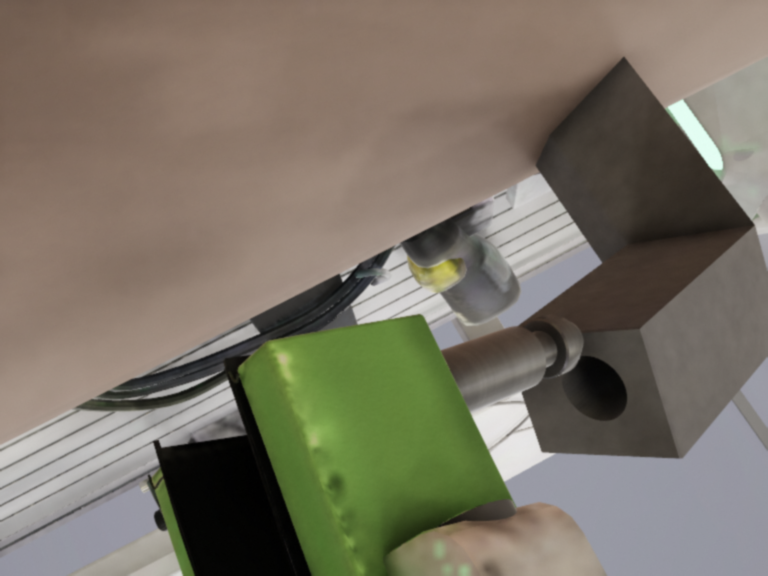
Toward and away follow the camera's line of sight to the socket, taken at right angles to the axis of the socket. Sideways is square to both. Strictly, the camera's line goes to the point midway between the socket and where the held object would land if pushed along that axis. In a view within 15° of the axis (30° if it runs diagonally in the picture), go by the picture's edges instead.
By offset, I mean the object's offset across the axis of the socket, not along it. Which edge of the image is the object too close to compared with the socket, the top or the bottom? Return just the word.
top

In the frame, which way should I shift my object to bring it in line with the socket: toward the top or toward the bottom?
bottom

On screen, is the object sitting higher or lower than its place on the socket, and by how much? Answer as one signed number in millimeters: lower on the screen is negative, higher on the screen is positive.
+9.1 mm

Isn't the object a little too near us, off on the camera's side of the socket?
Yes

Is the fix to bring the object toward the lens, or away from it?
Away from the lens, 7.4 mm.

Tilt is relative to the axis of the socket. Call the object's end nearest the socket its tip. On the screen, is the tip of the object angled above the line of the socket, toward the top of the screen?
No
